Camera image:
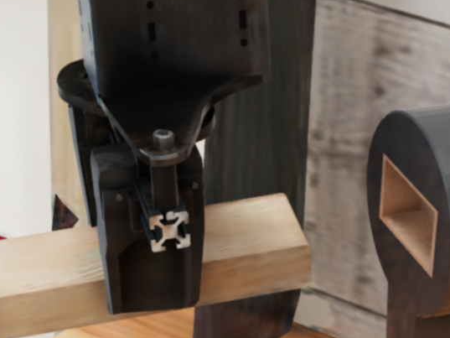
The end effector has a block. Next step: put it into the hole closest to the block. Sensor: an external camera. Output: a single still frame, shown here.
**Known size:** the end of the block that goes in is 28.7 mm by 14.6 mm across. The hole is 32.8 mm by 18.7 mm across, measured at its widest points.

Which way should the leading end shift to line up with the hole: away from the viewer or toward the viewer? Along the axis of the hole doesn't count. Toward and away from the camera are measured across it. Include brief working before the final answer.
Leading end at (299, 238), hole at (407, 214)
Gap along the axis ≈ 24.8 mm
Pushed straight in, it lands at (378, 226)
Its miss has a component of 30.1 px away from the viewer
Scale that way ≈ 1.34 px/mm
Offset = 30.1 / 1.34 = 22.5 mm
Answer: toward

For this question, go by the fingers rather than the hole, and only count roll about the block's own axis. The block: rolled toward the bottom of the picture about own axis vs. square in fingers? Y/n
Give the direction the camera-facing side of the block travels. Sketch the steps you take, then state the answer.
Across its leading end, its midline runs from (298, 217) to (300, 259)
Square in the fingers, that would run from (298, 216) to (300, 260)
So it's rolled about 2° toward the bottom of the picture
Answer: yes

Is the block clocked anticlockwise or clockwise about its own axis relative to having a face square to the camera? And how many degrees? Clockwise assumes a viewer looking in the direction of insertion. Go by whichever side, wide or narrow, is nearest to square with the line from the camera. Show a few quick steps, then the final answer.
Across its leading end, its midline runs from (298, 217) to (300, 259)
Square to the camera, that would run from (295, 213) to (303, 263)
So it's rolled about 34° clockwise
Answer: clockwise, 34 degrees

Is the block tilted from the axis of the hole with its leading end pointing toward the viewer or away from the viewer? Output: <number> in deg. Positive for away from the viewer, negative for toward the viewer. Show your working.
If it were straight, the block would be seen about 70° from end-on
It's seen about 79° from end-on
Its back end leans 79 - 70 = 9° away from the viewer, so its leading end points toward the viewer
Answer: -9

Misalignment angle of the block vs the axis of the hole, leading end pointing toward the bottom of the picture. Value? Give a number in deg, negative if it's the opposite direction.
-1

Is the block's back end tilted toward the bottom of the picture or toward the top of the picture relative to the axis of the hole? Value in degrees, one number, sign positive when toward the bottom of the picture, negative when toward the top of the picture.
+1

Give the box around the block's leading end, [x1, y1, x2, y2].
[285, 191, 313, 286]

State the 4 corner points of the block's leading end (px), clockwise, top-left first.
(285, 191), (311, 243), (313, 286), (288, 233)

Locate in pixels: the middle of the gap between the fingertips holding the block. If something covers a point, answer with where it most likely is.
(146, 276)

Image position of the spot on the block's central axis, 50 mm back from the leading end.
(127, 268)

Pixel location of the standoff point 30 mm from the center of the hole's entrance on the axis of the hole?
(307, 229)

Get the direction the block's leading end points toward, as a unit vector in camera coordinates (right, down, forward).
[0.97, -0.17, 0.19]

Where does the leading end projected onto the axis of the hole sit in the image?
(325, 227)
